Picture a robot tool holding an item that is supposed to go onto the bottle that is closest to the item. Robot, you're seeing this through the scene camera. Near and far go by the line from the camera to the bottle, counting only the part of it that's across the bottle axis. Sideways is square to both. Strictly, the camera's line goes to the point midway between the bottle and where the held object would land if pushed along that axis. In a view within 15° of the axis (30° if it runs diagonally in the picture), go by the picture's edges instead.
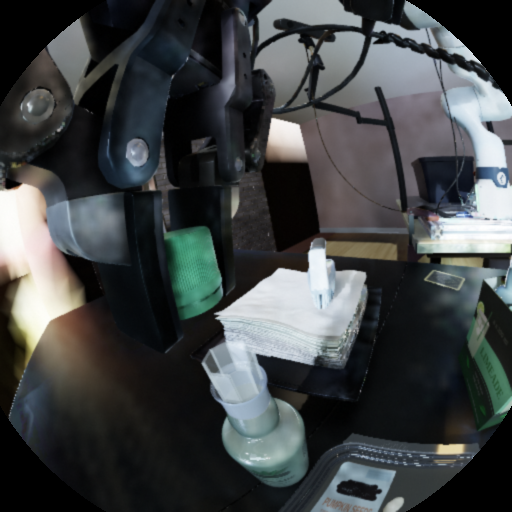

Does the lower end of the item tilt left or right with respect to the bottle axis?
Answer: left
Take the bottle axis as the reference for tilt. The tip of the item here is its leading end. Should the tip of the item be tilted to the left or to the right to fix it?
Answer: The tip should be tilted to the right.
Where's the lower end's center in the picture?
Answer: [184, 300]
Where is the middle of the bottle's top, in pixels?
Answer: [227, 357]
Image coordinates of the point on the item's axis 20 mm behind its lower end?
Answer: [168, 238]
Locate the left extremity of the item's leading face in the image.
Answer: [148, 310]
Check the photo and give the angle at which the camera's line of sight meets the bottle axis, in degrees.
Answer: 49°
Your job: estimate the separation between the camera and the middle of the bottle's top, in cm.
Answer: 8.0 cm
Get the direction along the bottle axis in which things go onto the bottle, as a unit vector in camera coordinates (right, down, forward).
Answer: [0.21, 0.94, 0.27]
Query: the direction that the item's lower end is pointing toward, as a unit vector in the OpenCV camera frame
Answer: [0.16, 0.95, 0.26]
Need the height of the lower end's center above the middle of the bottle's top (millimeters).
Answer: 27.3 mm
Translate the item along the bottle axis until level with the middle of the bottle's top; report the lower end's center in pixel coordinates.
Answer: [211, 362]
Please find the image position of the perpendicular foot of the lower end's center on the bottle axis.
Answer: [203, 295]
